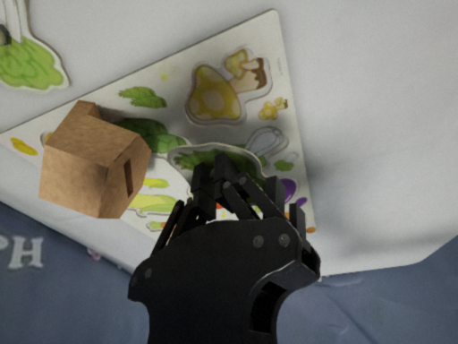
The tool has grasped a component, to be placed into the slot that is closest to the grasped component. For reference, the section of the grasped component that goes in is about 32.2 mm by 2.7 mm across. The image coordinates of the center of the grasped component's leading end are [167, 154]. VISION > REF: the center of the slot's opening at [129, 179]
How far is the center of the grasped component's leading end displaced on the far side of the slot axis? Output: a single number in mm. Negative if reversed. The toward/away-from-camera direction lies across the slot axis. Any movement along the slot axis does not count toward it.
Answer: -5
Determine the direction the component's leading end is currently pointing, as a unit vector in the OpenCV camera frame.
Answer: [-0.93, -0.37, 0.02]
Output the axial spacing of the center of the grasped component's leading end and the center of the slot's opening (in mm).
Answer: 20
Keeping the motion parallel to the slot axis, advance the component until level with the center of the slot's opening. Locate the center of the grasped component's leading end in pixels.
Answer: [140, 144]
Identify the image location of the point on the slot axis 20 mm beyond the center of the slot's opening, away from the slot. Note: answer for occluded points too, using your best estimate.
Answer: [156, 189]
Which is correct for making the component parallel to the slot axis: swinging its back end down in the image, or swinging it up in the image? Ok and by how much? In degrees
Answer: 1° up
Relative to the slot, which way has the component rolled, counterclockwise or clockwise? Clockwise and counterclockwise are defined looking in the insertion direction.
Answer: Clockwise
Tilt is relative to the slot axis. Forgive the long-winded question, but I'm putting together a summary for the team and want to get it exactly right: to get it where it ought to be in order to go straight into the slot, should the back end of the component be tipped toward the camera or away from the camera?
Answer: Away
